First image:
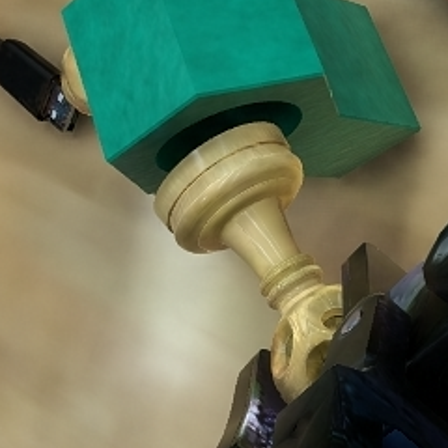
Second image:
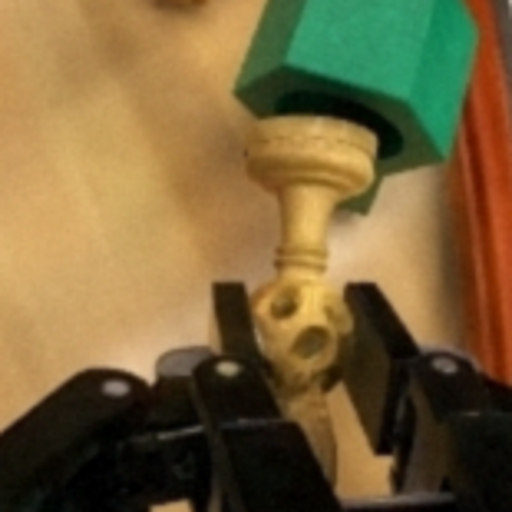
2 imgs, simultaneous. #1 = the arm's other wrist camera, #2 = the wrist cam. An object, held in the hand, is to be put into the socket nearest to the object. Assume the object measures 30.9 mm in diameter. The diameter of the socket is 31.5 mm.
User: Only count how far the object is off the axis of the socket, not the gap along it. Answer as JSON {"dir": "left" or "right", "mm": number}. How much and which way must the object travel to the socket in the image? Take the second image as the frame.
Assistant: {"dir": "right", "mm": 5.3}
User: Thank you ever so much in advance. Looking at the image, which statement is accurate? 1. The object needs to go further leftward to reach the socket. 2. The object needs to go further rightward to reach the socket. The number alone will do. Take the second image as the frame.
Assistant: 2
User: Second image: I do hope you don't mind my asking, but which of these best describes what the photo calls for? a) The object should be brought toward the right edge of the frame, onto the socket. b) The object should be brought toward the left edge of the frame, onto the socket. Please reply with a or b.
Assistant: a
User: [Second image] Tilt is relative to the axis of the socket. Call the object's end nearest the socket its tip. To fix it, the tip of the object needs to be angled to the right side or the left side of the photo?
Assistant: It needs to be angled to the right side.
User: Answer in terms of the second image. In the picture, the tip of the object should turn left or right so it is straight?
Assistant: right
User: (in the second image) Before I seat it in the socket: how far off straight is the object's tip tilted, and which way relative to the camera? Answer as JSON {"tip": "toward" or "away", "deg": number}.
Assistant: {"tip": "toward", "deg": 2}
